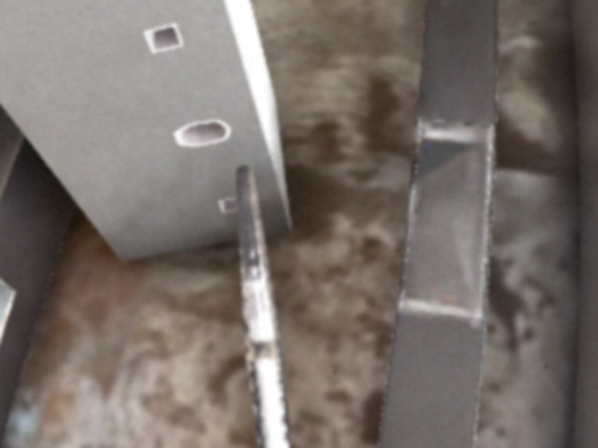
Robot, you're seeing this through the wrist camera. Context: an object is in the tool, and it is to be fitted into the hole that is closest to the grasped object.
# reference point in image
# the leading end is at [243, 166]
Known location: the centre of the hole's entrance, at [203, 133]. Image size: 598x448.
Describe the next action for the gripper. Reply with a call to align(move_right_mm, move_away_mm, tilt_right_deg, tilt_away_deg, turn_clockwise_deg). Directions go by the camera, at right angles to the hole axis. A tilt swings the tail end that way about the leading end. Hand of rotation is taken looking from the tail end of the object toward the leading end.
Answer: align(-8.3, -2.2, -1, 2, 0)

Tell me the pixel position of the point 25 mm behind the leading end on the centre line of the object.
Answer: [254, 263]

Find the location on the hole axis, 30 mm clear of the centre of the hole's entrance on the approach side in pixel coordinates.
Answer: [210, 248]

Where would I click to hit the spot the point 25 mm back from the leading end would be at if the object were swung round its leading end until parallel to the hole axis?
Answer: [253, 264]

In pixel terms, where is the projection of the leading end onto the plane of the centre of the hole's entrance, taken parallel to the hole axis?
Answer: [241, 136]

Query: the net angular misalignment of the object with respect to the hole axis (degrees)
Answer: 2
